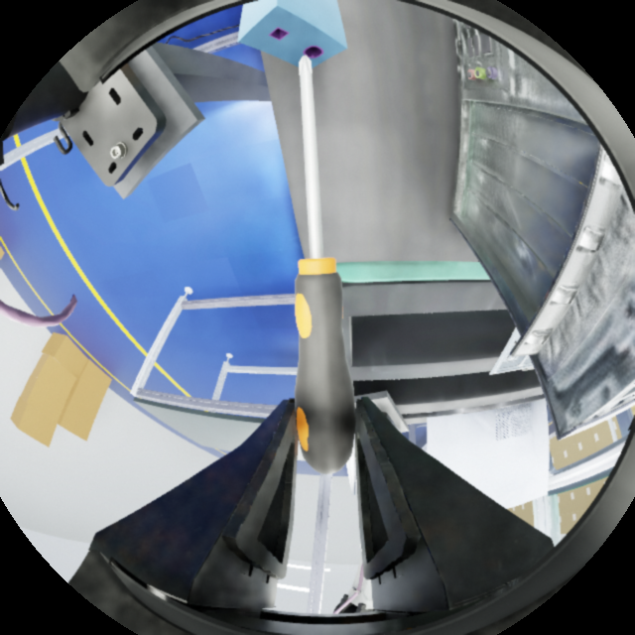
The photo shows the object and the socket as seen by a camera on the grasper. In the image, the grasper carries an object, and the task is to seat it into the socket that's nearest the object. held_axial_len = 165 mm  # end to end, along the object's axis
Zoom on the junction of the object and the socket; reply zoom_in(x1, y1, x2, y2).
zoom_in(260, 30, 360, 130)
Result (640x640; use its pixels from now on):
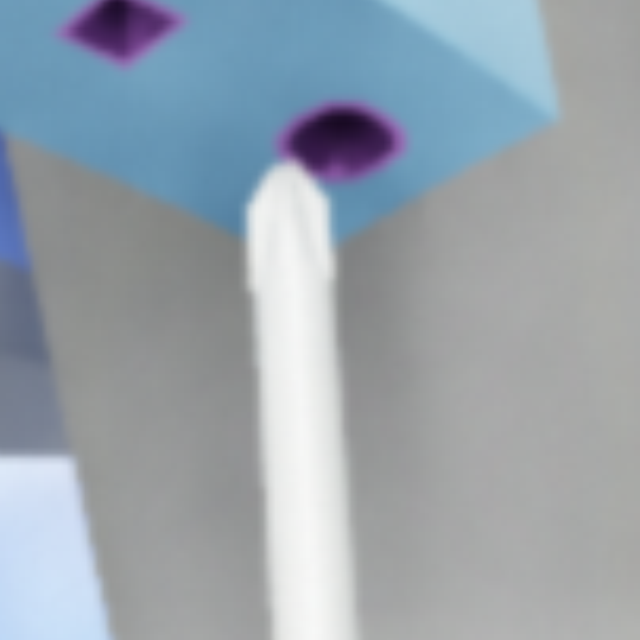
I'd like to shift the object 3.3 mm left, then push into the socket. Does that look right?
Not yet. That move goes the wrong way. Move the object 3.3 mm right. Then guide it straight in.
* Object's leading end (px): x=286, y=169
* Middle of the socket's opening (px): x=341, y=142
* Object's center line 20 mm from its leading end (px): x=300, y=402
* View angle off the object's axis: 45 deg
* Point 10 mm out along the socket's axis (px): x=351, y=246
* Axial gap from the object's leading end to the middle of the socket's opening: 2.1 mm
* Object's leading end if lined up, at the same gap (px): x=343, y=162
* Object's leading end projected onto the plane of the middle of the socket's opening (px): x=284, y=149
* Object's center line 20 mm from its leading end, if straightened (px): x=303, y=398
